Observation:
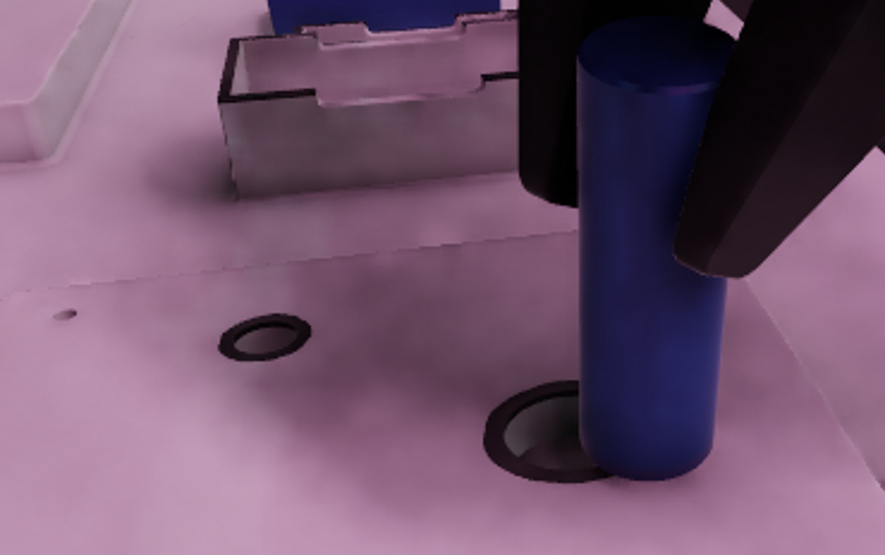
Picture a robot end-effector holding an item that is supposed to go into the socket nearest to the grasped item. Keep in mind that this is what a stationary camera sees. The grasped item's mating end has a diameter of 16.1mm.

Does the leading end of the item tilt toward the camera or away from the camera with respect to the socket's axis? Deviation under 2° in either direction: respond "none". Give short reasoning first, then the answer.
If it were straight, the item would be seen about 54° from end-on
It's seen about 46° from end-on
Its top leans 54 - 46 = 8° toward the camera, so its leading end points away from the camera
Answer: Away
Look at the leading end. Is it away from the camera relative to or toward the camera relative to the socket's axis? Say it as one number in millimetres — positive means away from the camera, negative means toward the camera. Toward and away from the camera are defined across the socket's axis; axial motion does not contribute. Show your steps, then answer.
Leading end at (646, 436), socket at (572, 428)
Gap along the axis ≈ 1.6 mm
Pushed straight in, it lands at (646, 447)
Its miss has a component of 22.0 px toward the camera
Scale that way ≈ 4.79 px/mm
Offset = 22.0 / 4.79 = 4.6 mm
Answer: -4.6
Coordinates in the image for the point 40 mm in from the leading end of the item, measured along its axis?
(658, 141)
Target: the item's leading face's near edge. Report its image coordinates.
(649, 485)
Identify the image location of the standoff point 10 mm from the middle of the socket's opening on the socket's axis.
(569, 359)
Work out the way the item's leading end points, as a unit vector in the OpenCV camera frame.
[-0.03, 0.77, 0.64]
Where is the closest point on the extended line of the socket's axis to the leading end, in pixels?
(572, 417)
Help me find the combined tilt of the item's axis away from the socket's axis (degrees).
8°
